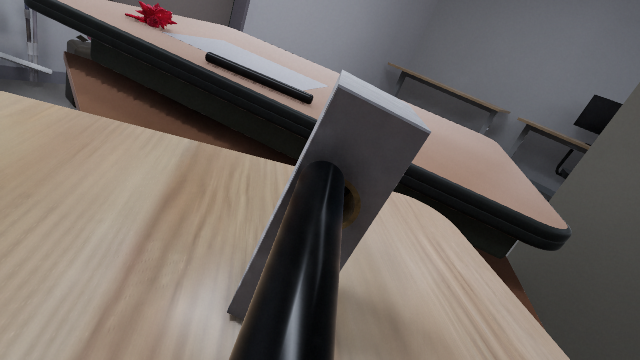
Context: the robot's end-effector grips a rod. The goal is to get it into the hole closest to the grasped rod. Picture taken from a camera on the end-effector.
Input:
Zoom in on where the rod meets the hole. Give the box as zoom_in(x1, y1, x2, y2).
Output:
zoom_in(190, 100, 410, 320)
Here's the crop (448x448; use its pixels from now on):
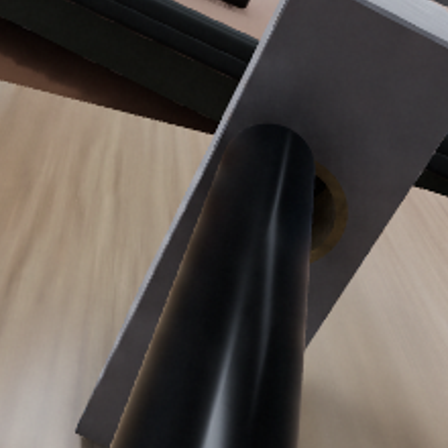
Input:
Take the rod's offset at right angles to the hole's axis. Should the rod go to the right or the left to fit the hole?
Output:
It should go to the right.
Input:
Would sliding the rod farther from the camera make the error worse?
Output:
No
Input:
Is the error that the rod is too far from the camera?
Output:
No
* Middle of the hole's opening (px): [281, 212]
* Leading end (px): [269, 162]
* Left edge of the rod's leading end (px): [224, 155]
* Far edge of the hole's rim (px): [274, 257]
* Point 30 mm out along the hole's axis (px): [261, 362]
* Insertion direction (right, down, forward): [0.09, -0.40, 0.91]
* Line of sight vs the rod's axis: 24.6 degrees
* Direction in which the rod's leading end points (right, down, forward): [0.10, -0.41, 0.91]
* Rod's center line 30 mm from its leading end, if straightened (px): [240, 308]
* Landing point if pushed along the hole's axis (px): [271, 149]
